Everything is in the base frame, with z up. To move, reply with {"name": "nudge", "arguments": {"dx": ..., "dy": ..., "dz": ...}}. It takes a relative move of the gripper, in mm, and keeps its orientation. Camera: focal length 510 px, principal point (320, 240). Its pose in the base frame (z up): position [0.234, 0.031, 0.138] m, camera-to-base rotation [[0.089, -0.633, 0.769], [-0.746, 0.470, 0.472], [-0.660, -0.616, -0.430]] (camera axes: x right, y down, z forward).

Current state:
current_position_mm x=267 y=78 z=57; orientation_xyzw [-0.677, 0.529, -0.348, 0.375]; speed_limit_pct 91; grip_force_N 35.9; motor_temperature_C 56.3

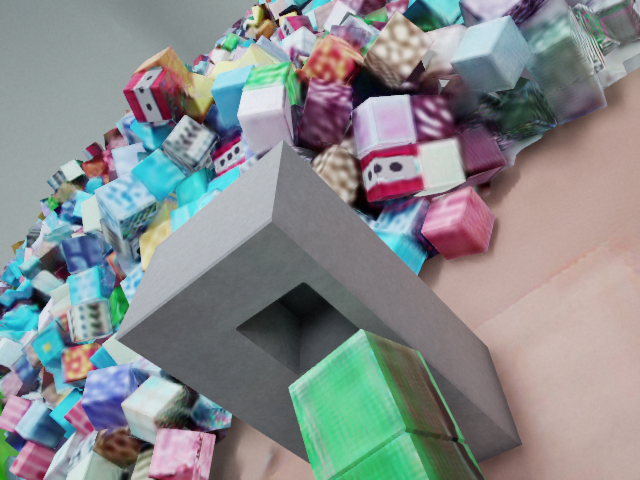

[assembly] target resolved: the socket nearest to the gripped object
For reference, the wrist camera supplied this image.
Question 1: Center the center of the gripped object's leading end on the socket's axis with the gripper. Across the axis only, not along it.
{"name": "nudge", "arguments": {"dx": -1, "dy": 13, "dz": 3}}
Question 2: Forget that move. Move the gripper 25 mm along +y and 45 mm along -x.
{"name": "nudge", "arguments": {"dx": -45, "dy": 25, "dz": 0}}
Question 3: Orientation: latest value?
[-0.677, 0.529, -0.348, 0.375]
